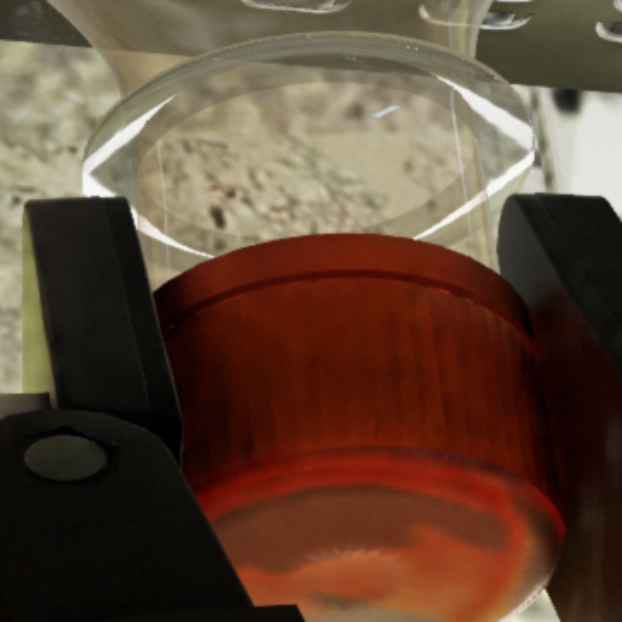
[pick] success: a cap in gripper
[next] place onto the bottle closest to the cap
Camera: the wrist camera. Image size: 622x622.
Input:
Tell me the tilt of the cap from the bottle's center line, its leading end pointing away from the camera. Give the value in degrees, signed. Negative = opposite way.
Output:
7

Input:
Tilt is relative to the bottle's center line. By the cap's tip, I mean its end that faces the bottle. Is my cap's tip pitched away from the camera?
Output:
Yes.
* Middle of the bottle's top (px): (307, 179)
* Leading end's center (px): (320, 360)
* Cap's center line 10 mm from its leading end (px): (335, 485)
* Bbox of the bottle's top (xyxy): [82, 51, 534, 289]
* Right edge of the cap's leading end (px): (535, 338)
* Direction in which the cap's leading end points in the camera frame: [0.00, -0.77, 0.63]
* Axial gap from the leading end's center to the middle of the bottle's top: 14.8 mm
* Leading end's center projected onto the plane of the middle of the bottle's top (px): (300, 180)
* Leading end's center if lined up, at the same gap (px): (328, 360)
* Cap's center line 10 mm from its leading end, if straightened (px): (335, 493)
